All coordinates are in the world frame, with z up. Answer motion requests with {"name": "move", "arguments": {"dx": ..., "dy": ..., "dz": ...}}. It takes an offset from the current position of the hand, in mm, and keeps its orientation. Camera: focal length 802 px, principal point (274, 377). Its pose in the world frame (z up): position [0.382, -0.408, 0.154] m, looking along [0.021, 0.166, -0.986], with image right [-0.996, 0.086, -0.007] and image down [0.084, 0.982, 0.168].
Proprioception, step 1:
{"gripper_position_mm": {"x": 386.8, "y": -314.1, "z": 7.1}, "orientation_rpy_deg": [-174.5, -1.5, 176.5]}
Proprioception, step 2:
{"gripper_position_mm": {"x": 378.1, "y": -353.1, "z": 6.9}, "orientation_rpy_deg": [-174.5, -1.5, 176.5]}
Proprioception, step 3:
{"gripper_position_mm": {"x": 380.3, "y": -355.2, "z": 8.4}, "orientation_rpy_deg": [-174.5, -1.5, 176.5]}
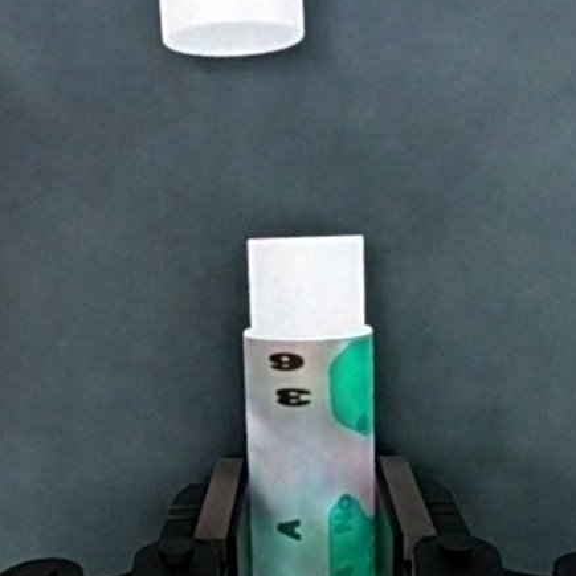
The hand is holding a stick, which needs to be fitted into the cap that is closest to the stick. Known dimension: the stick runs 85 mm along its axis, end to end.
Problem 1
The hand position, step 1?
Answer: {"x": 386.8, "y": -314.1, "z": 7.1}
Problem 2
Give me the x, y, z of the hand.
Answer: {"x": 380.3, "y": -355.2, "z": 8.4}
